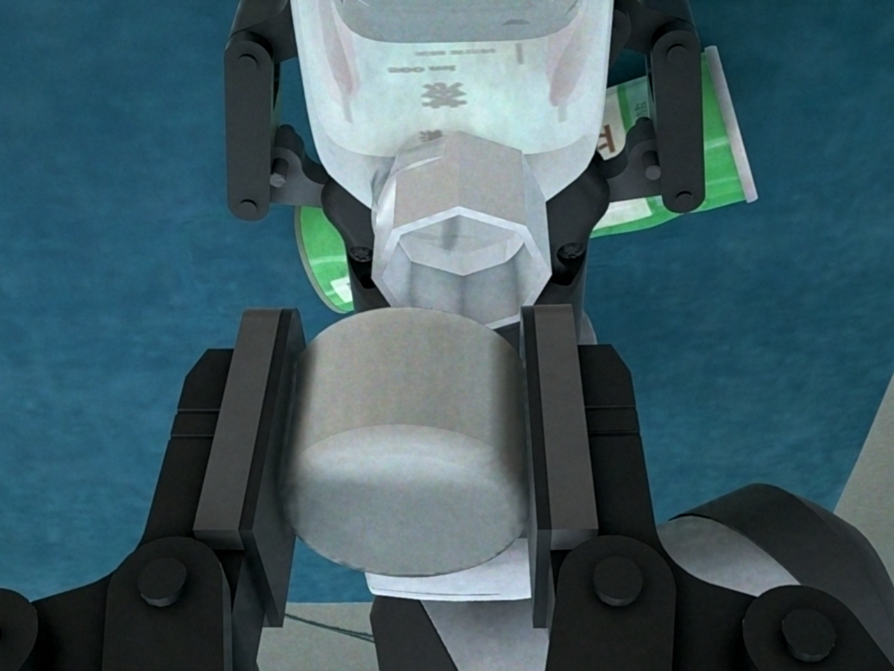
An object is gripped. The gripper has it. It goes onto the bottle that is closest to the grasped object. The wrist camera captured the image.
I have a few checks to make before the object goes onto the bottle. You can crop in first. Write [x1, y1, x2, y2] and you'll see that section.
[110, 90, 640, 620]
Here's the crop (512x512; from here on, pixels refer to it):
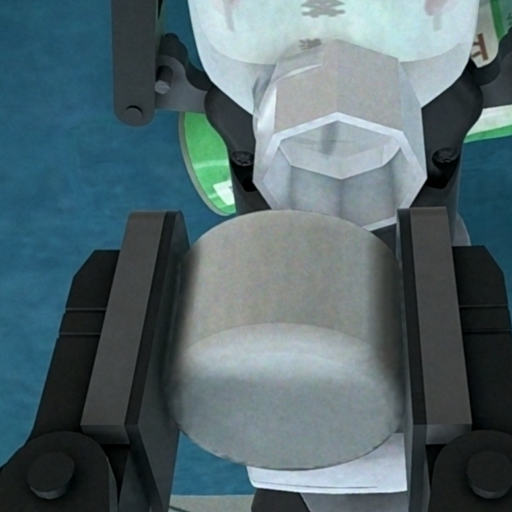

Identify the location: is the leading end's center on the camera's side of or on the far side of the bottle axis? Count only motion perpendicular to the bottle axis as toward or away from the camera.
Far side

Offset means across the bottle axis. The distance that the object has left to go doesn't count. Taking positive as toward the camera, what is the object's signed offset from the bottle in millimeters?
-4.1 mm

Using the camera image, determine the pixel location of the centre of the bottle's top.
(339, 180)

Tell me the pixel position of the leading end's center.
(292, 287)

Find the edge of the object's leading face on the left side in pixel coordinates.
(179, 284)

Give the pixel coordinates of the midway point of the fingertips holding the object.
(290, 284)

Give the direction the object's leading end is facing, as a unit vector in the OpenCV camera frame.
[0.02, -0.73, 0.69]

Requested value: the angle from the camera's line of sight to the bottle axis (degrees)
44°

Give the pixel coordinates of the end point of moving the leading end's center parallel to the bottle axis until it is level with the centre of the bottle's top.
(296, 198)
